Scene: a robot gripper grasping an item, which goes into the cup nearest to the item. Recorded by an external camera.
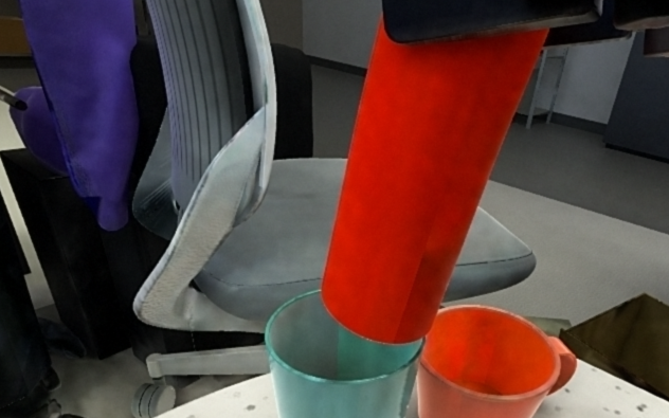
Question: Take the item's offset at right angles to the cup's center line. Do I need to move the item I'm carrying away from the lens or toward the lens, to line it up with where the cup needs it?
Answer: I need to move it away from the lens.
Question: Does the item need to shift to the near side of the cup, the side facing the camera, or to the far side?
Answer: far
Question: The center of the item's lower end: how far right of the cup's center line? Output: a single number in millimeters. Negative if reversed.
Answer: +8.1
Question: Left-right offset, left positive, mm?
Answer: -8.1 mm
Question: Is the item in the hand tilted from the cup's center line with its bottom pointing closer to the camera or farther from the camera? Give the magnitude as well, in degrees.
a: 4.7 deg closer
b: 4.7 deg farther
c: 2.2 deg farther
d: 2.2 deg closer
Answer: c
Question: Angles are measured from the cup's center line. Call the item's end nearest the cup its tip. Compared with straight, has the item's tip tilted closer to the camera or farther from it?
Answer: Farther from the camera.
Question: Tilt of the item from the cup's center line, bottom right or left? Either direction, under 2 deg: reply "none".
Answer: left
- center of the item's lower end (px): (377, 305)
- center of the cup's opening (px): (348, 328)
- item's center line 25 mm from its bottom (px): (407, 233)
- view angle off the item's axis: 55.7 deg
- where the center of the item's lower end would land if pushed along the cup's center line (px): (375, 332)
